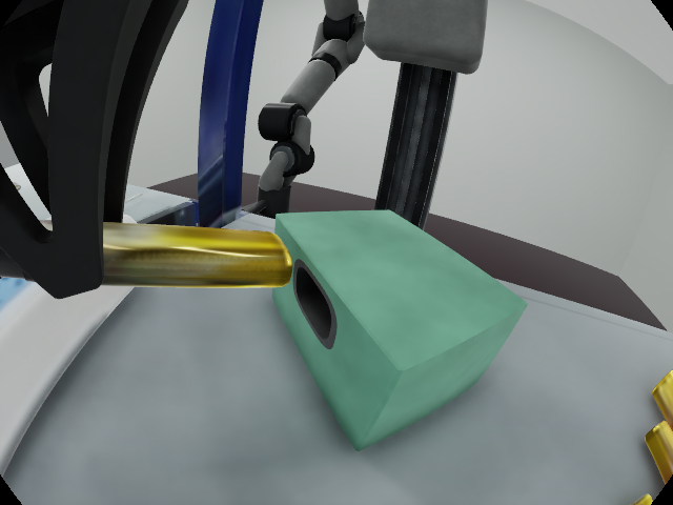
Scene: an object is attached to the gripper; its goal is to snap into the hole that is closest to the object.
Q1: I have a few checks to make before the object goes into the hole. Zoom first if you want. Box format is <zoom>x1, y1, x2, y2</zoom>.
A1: <zoom>50, 150, 370, 470</zoom>
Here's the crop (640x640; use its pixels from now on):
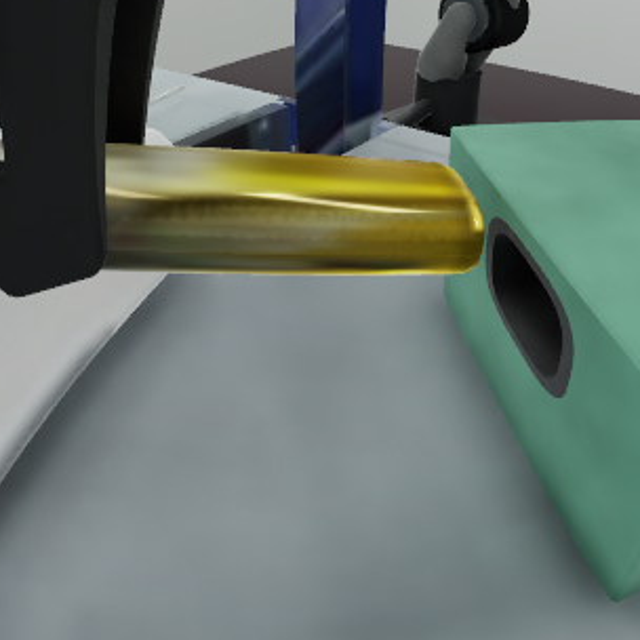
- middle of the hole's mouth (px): (522, 302)
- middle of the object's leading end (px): (463, 214)
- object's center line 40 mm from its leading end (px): (174, 204)
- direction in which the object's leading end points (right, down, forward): [0.84, 0.04, 0.54]
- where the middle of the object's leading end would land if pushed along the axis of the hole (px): (507, 209)
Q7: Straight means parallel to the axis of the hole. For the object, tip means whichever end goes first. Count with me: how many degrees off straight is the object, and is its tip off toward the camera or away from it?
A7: 6 degrees, away from the camera.
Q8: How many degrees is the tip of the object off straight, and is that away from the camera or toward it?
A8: 6°, away from the camera
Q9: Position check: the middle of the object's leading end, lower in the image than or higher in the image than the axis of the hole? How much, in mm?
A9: higher, 13.8 mm
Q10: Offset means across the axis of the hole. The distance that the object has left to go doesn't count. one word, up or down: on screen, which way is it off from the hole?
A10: up
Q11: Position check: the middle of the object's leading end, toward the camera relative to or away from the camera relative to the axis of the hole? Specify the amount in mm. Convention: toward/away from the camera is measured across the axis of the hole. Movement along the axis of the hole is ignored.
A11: away, 0.5 mm
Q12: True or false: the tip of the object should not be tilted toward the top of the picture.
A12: False
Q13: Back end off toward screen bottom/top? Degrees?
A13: Toward screen top, 7°
